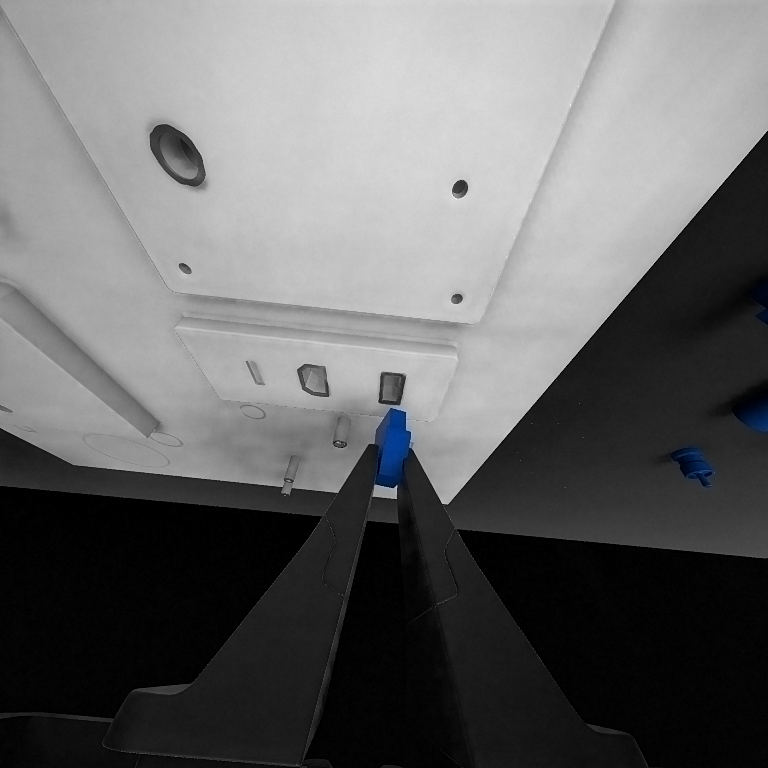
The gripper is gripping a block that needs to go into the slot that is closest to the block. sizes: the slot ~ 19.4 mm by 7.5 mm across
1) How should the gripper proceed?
Turn the block 16° anticlockwise, as seen from its rear end. Shift the block 0.6 mm to the left. Then guide it straight in.
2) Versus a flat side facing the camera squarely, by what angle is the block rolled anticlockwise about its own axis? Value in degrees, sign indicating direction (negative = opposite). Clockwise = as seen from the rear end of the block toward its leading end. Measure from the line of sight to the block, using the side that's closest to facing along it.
-19
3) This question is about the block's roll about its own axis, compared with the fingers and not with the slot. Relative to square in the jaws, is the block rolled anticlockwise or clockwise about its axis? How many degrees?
14° clockwise
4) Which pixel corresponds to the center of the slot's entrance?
(391, 389)
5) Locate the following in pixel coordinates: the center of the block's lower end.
(390, 421)
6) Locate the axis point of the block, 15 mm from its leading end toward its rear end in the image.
(388, 453)
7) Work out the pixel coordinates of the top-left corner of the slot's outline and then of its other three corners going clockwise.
(385, 375), (401, 377), (397, 402), (382, 401)
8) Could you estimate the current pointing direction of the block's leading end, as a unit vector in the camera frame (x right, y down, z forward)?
[0.07, -0.74, 0.67]
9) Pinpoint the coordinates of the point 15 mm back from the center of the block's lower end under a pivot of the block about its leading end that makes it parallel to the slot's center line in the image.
(387, 454)
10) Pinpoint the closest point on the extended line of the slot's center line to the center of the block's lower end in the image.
(388, 422)
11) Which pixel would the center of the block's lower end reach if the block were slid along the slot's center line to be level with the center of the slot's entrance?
(392, 389)
